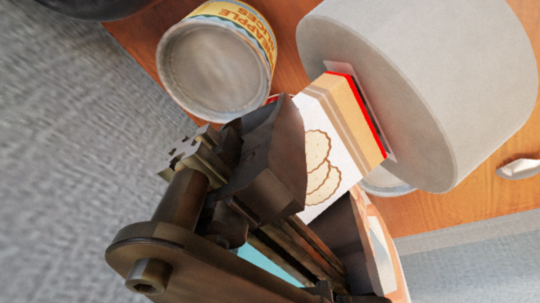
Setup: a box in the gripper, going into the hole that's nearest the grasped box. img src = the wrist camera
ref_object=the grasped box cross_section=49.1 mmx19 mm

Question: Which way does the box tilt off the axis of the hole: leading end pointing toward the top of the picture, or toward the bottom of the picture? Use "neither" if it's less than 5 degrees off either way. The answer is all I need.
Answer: neither
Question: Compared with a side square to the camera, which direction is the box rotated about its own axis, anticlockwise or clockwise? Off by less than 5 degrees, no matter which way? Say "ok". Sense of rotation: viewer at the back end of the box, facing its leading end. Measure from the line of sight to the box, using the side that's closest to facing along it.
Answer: clockwise
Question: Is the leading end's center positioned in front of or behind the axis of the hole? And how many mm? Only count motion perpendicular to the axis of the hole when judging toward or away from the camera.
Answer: in front, 5.8 mm
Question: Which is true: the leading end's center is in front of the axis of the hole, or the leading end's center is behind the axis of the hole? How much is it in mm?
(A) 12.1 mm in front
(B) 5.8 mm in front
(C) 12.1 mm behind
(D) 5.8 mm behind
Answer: B
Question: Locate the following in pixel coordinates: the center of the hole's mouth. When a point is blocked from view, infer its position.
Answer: (362, 114)
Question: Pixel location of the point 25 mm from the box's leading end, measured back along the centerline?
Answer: (317, 149)
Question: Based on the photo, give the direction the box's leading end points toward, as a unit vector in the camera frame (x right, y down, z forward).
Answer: [0.77, -0.63, 0.07]
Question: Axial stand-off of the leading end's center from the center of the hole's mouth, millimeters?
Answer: 2.8 mm
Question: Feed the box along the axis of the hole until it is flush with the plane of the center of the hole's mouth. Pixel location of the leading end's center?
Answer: (364, 111)
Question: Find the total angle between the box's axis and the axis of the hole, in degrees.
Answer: 2 degrees
